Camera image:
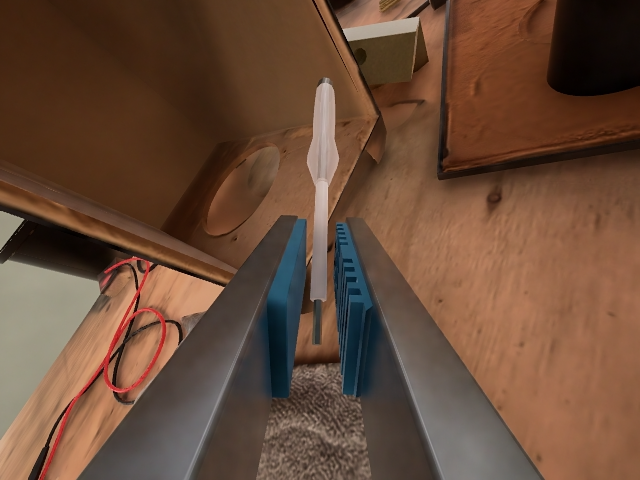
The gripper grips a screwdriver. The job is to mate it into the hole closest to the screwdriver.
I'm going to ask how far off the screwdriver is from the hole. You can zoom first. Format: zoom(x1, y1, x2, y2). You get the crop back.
zoom(260, 0, 440, 180)
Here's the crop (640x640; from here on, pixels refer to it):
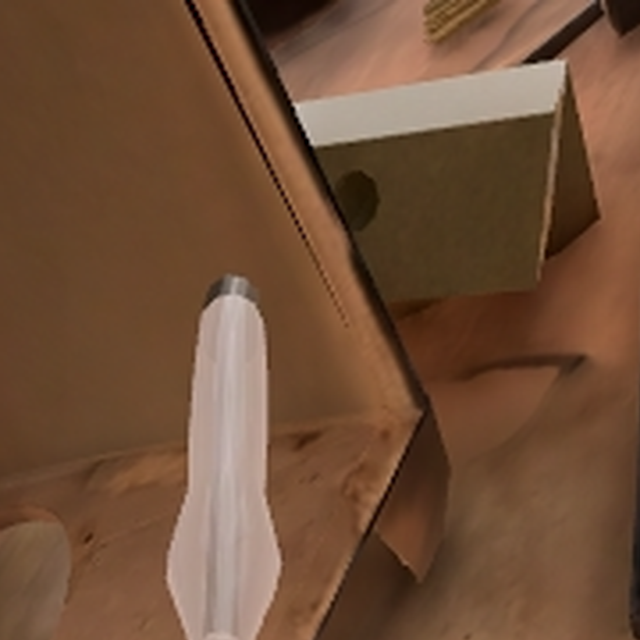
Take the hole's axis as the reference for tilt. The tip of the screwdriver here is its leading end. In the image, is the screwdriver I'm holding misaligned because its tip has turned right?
No
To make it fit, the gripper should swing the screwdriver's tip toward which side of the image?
Right
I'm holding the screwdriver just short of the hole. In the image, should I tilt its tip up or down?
Down
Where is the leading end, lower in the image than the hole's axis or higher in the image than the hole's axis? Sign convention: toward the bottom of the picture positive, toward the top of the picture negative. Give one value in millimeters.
-9
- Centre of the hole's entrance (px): x=354, y=202
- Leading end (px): x=232, y=304
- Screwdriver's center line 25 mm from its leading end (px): x=229, y=393
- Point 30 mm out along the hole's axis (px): x=325, y=249
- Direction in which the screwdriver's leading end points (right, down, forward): [0.03, -0.85, 0.53]
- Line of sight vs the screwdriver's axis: 25°
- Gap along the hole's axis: 87 mm
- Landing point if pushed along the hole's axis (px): x=344, y=148
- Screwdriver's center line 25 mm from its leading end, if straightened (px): x=182, y=373
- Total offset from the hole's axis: 10 mm
